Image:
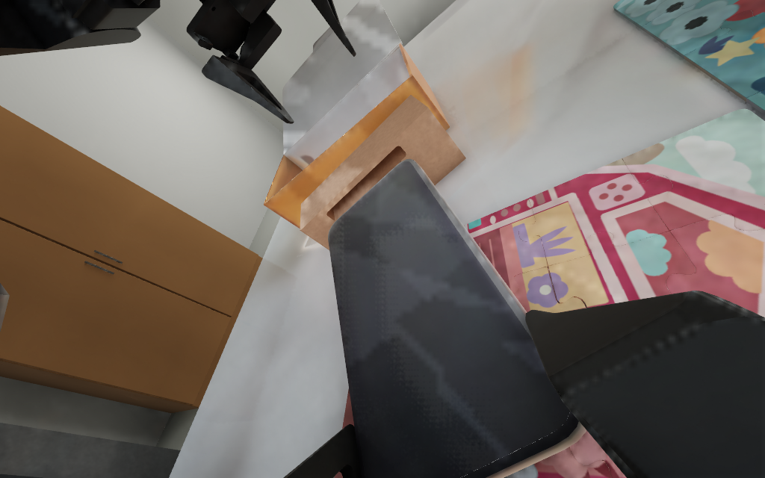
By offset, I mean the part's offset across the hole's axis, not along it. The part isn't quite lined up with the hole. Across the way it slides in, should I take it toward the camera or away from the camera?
away

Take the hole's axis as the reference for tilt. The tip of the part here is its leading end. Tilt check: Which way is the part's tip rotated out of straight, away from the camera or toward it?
The tip is rotated 3.7° toward the camera.

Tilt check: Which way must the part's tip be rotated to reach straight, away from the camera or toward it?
The tip must be rotated 3.7° away from the camera.
